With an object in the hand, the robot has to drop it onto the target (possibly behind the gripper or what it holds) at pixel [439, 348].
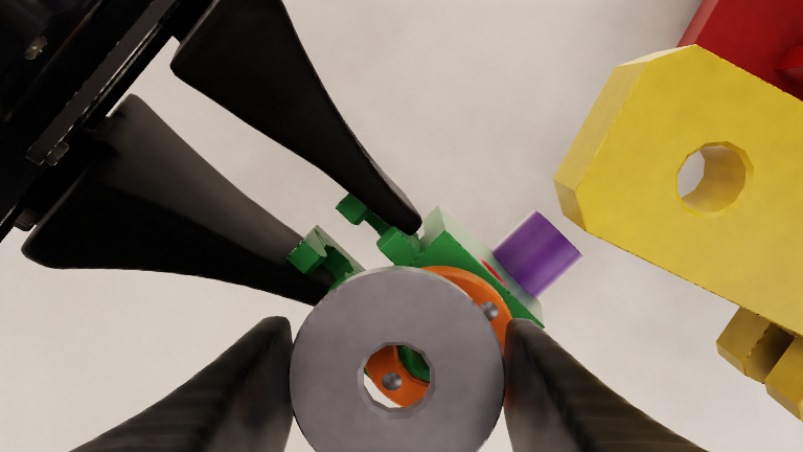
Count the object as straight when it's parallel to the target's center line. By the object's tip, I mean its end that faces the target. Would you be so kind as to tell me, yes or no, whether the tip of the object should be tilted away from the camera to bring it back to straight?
No

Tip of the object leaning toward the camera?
No

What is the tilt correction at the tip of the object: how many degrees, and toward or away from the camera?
11° toward the camera

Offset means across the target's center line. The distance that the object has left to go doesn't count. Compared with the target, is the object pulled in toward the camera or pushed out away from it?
Pulled in

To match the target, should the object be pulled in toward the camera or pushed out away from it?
Pushed out

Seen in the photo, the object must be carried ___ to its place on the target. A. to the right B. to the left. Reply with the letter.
A

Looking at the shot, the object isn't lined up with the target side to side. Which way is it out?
Left

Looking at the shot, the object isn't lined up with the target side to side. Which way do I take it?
Right
